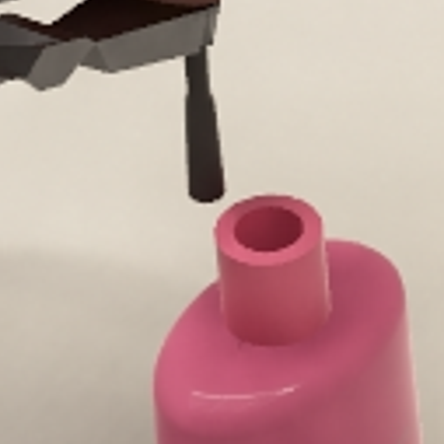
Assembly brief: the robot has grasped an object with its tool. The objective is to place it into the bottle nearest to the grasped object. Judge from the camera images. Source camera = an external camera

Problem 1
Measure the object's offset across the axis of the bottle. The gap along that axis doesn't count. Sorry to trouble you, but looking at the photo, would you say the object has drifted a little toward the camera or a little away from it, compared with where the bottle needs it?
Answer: away

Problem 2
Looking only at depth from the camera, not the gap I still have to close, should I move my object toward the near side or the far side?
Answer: Toward the near side.

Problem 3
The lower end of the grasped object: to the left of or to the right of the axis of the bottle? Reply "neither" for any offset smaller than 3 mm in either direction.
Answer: Left

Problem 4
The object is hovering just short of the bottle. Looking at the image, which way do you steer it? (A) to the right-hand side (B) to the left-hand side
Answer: A

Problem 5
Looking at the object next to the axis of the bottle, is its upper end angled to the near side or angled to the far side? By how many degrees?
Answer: Far side, 0.7 deg
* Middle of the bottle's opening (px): x=268, y=229
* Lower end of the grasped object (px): x=206, y=191
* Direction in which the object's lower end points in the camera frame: [0.08, 0.79, 0.61]
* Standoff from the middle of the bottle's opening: 0.001 m
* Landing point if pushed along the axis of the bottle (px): x=207, y=197
